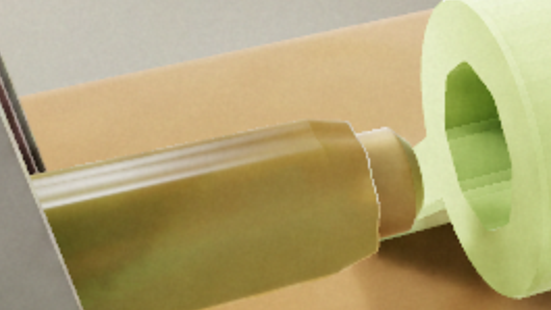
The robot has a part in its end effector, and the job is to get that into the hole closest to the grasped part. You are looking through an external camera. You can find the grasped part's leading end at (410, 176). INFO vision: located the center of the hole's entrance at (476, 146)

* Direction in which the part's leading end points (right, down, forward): [0.89, -0.14, 0.43]
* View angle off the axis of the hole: 70°

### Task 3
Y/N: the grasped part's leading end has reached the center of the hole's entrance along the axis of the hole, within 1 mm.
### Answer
No
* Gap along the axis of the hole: 6.8 mm
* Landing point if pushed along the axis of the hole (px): (475, 159)
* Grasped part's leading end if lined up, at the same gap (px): (410, 162)
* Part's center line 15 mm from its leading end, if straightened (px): (256, 214)

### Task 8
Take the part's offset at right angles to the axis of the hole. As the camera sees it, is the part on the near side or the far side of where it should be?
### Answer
the far side

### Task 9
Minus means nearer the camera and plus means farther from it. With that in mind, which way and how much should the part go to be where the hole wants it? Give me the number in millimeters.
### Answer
-1.1 mm

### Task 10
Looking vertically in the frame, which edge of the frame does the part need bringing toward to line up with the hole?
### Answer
The top edge

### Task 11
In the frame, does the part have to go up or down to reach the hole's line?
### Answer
It has to go up in the frame.

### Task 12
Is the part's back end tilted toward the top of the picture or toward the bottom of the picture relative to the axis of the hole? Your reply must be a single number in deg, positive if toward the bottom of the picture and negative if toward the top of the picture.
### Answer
-1

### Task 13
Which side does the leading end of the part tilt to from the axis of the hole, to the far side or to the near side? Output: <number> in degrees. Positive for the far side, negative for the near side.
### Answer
+1
